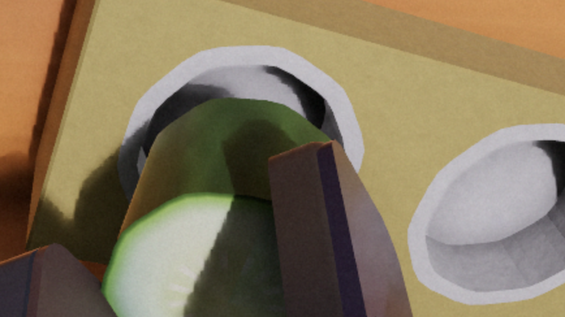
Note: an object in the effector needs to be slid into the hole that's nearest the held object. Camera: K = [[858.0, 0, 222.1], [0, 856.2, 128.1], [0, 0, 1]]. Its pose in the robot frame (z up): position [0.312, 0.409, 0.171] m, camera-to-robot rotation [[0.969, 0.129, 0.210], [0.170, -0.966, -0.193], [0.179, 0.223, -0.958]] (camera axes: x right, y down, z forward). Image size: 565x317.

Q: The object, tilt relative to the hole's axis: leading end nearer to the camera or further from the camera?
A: Further
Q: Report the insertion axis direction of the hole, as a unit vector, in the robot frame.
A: [0.00, 0.30, -0.95]
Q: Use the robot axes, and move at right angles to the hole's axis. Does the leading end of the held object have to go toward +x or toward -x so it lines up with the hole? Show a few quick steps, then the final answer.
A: Move to the right ≈ 0.7 mm, along [0.91, 0.40, 0.13]
Move further from the camera ≈ 2.8 mm, along [0.42, -0.86, -0.28]
x: 0.7 × 0.91 + 2.8 × 0.42 = 1.8 mm
So: +x
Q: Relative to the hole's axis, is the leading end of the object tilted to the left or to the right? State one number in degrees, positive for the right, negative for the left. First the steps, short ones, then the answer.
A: Leading end at x=245, y=195
20 mm back along its center line: x=229, y=286
If it were straight, that would be at x=268, y=289
The difference has a component of 36.9 px to the left
At about 8.27 px/mm, that's 36.9 / 8.27 = 4.5 mm
Its tail end leans asin(4.5 / 20) = 13° that way, so its leading end points to the right
So: 13
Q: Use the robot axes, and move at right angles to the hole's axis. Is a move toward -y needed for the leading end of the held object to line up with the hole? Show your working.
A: Move to the right ≈ 0.7 mm, along [0.91, 0.40, 0.13]
Move further from the camera ≈ 2.8 mm, along [0.42, -0.86, -0.28]
y: 0.7 × 0.4 + 2.8 × -0.86 = -2.1 mm
So: Yes
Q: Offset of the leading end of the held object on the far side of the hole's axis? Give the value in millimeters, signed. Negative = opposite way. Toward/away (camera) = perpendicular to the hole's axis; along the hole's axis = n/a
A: -2.8
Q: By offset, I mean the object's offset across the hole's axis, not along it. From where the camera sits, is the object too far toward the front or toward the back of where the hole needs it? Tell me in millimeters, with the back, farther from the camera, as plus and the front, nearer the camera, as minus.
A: -2.8 mm
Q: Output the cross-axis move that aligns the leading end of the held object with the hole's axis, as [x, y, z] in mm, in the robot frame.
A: [1.9, -2.2, -0.7]
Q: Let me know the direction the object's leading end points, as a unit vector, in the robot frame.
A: [0.23, 0.32, -0.92]
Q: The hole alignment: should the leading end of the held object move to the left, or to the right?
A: Right
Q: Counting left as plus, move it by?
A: -0.7 mm
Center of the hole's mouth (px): x=241, y=158
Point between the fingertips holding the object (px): x=195, y=242
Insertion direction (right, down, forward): [-0.12, -0.51, 0.85]
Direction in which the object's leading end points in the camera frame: [0.12, -0.49, 0.87]
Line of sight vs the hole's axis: 34 deg
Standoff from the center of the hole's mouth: 13.6 mm
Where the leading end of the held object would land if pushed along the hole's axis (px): x=233, y=144
